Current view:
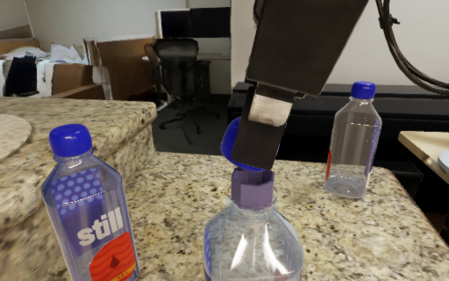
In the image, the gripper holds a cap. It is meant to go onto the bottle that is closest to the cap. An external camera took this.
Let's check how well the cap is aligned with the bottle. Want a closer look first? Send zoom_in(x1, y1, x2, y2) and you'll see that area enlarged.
zoom_in(180, 110, 290, 220)
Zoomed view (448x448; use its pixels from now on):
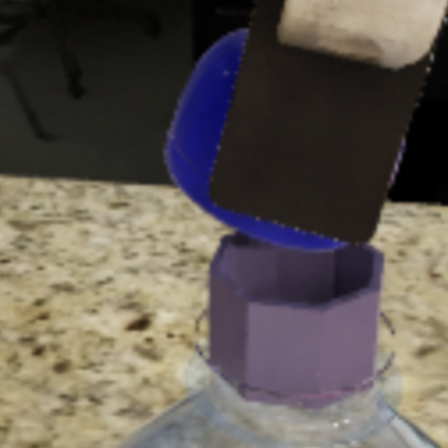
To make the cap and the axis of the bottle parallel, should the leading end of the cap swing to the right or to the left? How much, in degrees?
right, 20°
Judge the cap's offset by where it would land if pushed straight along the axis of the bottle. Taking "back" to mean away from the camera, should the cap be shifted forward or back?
forward
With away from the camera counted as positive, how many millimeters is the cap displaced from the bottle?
2.2 mm
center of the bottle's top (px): [297, 261]
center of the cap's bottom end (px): [262, 191]
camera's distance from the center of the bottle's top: 15.9 cm
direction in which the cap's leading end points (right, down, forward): [-0.33, 0.86, 0.40]
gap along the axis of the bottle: 1.02 cm
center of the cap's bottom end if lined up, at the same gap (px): [298, 199]
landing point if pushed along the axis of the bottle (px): [261, 252]
